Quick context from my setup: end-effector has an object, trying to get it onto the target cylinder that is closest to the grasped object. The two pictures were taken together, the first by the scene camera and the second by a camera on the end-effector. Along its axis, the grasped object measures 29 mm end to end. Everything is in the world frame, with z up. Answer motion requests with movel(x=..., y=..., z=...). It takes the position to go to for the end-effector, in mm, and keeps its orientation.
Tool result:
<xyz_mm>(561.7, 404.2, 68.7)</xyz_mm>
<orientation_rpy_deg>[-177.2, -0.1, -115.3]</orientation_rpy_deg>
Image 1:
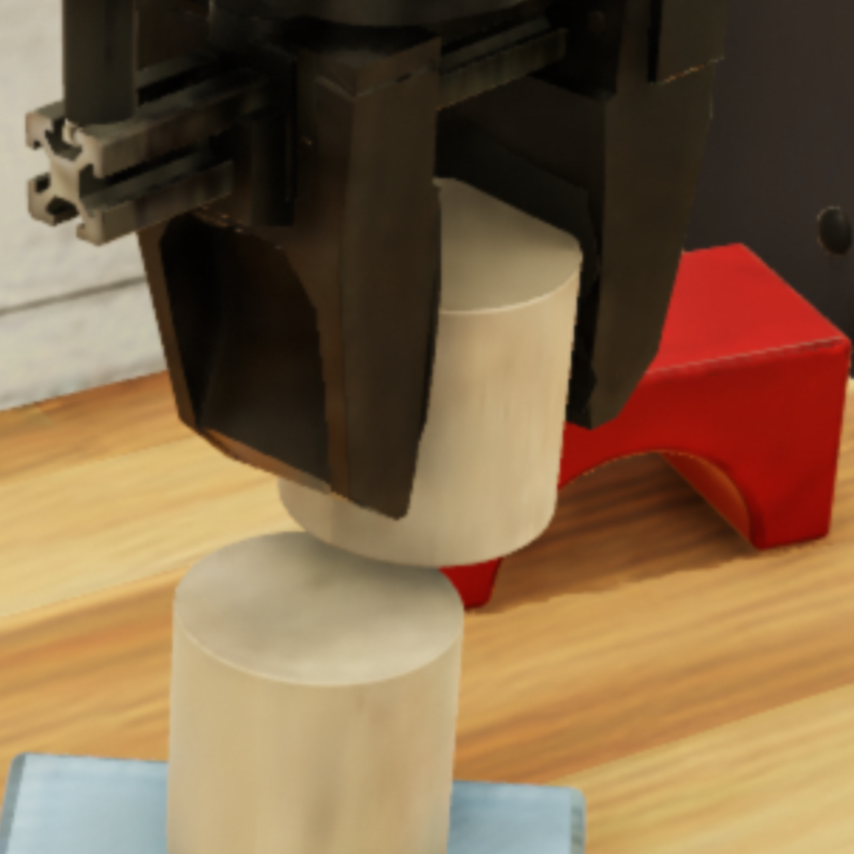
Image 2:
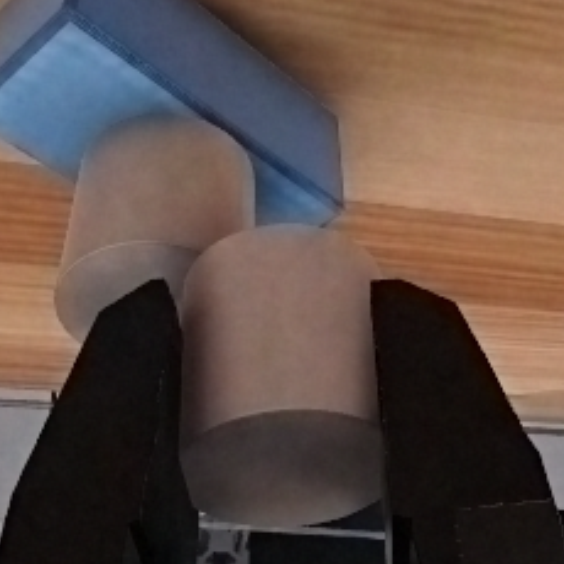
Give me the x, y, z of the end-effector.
(561.7, 404.2, 68.7)
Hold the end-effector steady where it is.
movel(x=561.7, y=404.2, z=68.7)
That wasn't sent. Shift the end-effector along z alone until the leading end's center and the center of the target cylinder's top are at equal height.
movel(x=561.7, y=404.2, z=66.3)
